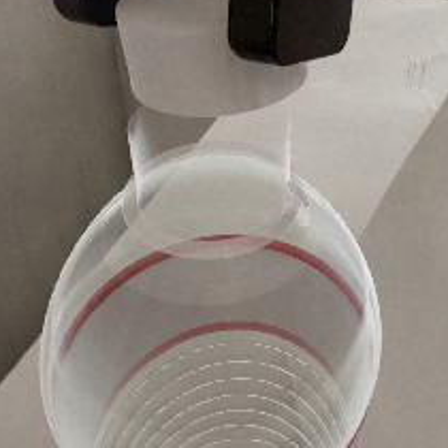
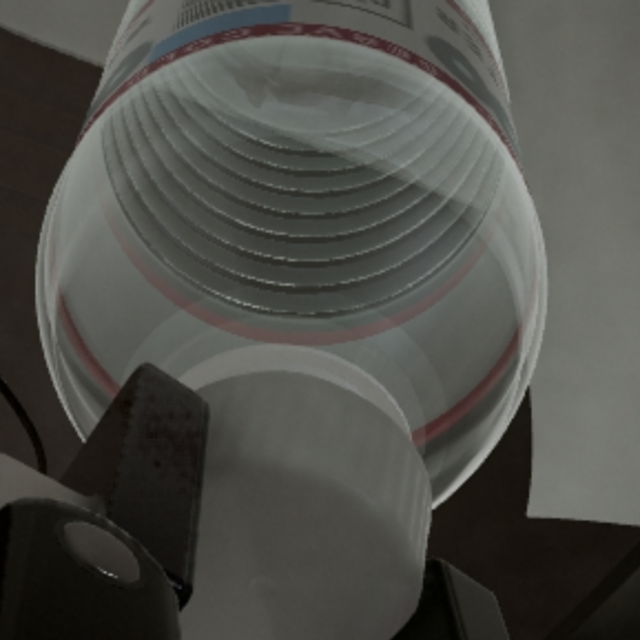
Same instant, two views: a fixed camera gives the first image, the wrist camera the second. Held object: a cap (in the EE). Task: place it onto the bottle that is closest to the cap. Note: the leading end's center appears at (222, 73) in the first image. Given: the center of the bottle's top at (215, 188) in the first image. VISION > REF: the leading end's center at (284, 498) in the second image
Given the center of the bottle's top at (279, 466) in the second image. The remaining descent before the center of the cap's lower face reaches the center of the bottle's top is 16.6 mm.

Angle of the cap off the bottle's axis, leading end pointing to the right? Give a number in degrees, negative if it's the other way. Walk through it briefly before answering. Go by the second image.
Leading end at (284, 498)
10 mm back along its center line: (267, 566)
If it were straight, that would be at (279, 568)
The difference has a component of 11.3 px to the left
At about 11.47 px/mm, that's 11.3 / 11.47 = 1.0 mm
Its back end leans asin(1.0 / 10) = 6° that way, so its leading end points to the right
Answer: 6
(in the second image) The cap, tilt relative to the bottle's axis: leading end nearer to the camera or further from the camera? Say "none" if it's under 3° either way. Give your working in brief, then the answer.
Leading end at (284, 498)
10 mm back along its center line: (267, 566)
If it were straight, that would be at (279, 568)
The difference has a component of 0.3 px nearer to the camera
At about 8.75 px/mm, that's 0.3 / 8.75 = 0.0 mm
Its back end leans asin(0.0 / 10) = 0° that way
Answer: none
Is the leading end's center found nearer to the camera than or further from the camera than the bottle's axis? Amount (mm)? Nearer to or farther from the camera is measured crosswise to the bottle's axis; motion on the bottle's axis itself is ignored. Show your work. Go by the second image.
The second image: leading end at (284, 498), bottle at (279, 466)
The first image: leading end at (222, 73), bottle at (215, 188)
Let g be the gap along the axis, d the offset away from the second image's camera, and s the offset to the right in the second image
s ≈ 0.7 mm
In the second image it looks 3.0 mm out along the axis: 0.59 g + 0.81 d = 3.0
In the first image it looks 18.2 mm out along the axis: 0.78 g - 0.62 d - 0.08 s = 18.2
Solving: g = 16.7 mm, d = -8.5 mm
Answer: 8.5 mm nearer
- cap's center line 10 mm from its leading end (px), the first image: (213, 12)
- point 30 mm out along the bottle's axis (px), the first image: (207, 9)
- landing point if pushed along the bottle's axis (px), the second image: (290, 400)
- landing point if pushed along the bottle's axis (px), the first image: (224, 158)
